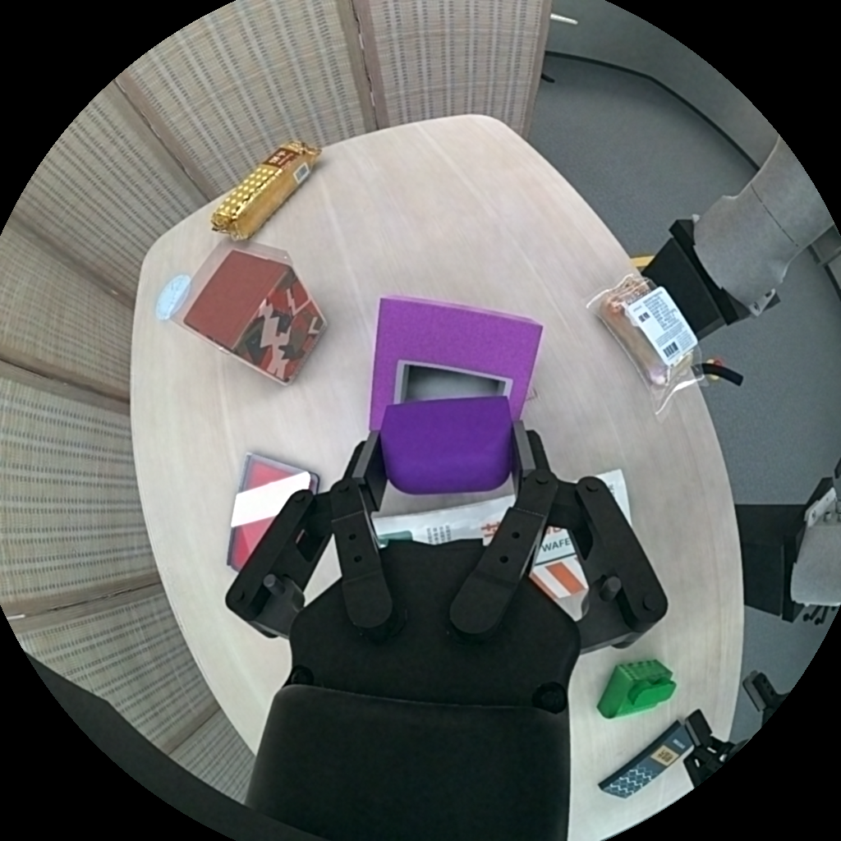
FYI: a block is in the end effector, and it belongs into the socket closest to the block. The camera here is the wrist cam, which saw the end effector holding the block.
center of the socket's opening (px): (451, 396)
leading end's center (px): (449, 419)
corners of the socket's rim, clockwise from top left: (404, 362), (506, 380), (495, 428), (398, 410)
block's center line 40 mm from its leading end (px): (447, 482)
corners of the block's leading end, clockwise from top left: (385, 402), (508, 393), (506, 435), (398, 441)
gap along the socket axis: 36.8 mm
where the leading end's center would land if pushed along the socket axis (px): (451, 395)
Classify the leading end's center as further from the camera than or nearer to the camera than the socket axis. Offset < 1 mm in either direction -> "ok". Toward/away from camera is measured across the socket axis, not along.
ok
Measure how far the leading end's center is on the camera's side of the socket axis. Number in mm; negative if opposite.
0.5
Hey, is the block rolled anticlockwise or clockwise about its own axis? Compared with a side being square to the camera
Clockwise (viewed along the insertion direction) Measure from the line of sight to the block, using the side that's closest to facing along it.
anticlockwise
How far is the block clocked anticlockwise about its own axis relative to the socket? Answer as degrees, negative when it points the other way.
15.3
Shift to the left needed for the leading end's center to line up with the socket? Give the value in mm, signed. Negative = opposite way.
0.3
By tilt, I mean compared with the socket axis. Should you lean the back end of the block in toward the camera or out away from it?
toward
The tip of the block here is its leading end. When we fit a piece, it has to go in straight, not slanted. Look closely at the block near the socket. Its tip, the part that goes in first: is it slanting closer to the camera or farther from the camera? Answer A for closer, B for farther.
A
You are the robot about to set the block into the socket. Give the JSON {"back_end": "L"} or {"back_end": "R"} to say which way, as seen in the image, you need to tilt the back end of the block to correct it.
{"back_end": "L"}
